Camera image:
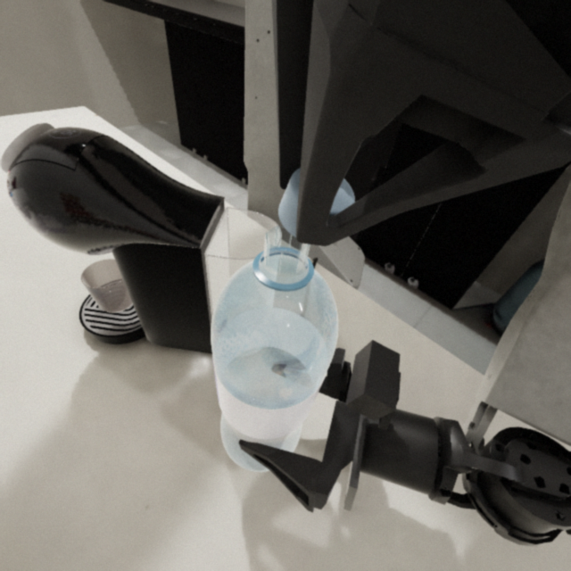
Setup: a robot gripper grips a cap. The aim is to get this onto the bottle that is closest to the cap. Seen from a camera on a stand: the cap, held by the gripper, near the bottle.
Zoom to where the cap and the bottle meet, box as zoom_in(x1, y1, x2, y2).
zoom_in(240, 160, 370, 290)
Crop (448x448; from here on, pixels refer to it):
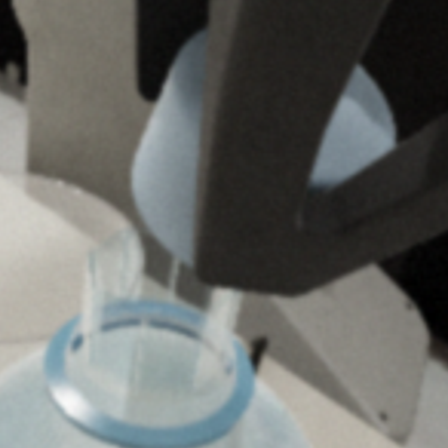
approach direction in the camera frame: [-0.11, 0.69, 0.71]
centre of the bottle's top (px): [164, 271]
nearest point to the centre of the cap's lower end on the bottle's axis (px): [177, 176]
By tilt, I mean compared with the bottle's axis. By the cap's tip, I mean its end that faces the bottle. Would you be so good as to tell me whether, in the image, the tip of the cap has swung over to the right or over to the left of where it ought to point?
It has swung 11° over to the left.
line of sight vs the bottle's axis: 53°
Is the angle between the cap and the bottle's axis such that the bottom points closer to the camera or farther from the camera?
farther
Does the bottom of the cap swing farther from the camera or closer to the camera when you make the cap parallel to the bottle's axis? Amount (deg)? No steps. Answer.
closer, 12°
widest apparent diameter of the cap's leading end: 221 px
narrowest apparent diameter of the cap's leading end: 154 px
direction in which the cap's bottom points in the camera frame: [-0.27, 0.48, 0.83]
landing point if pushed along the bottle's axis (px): [220, 293]
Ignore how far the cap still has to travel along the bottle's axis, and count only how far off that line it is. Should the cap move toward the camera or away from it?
away
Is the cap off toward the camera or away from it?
toward
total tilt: 17°
